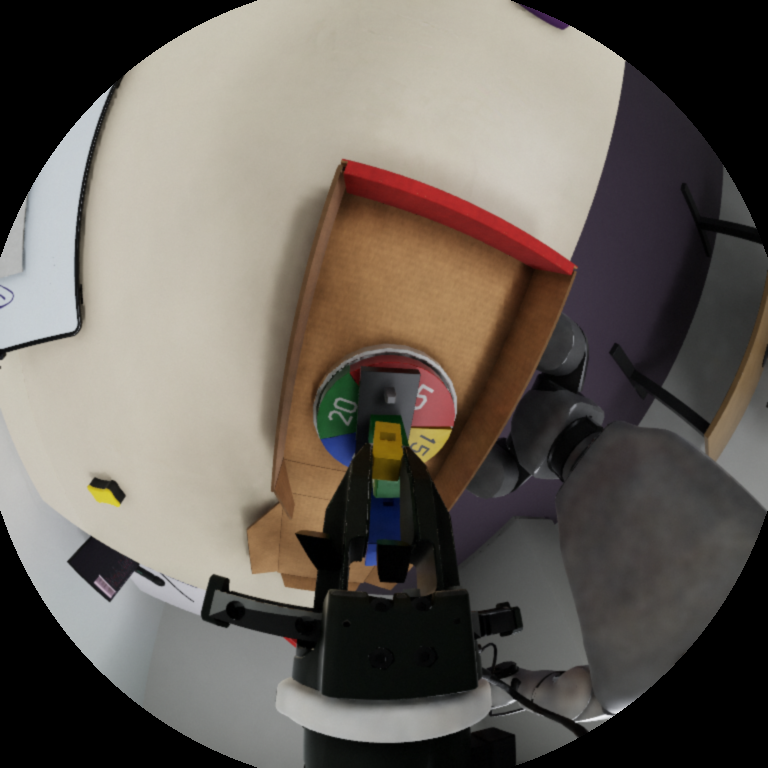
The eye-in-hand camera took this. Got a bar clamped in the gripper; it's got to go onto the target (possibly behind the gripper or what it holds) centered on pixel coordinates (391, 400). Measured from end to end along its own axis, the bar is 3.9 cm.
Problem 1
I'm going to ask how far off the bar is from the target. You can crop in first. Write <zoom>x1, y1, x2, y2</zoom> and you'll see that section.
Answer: <zoom>340, 390, 460, 510</zoom>
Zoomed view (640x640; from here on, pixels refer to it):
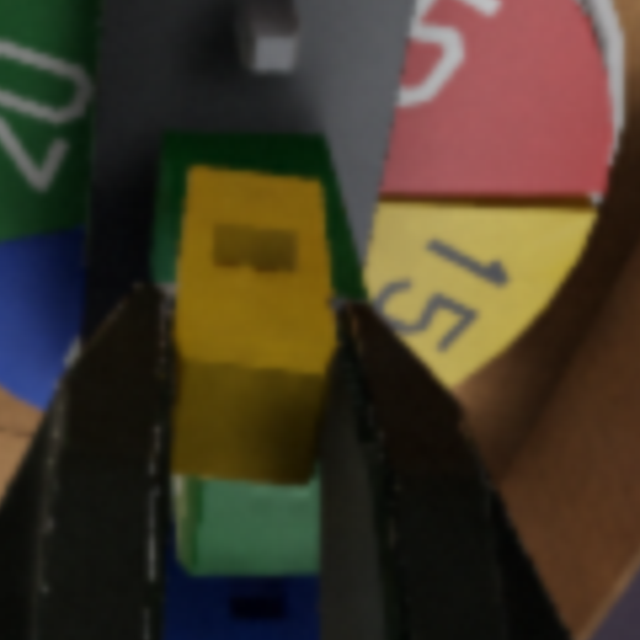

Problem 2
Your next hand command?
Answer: Swing the bar's back end 4° right and 13° away from the camera, pivoting on its leading end. Move the bar 7.0 mm right and 6.5 mm toward the camera. Then push it straight on.

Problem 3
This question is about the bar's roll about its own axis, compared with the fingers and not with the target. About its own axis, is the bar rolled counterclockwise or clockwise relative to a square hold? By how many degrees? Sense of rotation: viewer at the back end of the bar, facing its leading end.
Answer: Clockwise, 1°
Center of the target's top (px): (273, 54)
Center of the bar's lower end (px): (247, 230)
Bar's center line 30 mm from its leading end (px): (246, 372)
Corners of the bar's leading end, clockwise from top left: (190, 164), (320, 179), (302, 294), (175, 279)
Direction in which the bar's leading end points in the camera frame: [0.01, -0.26, 0.96]
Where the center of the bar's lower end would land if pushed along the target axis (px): (225, 110)
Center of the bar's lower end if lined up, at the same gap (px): (301, 170)
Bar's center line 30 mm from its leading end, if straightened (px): (281, 425)
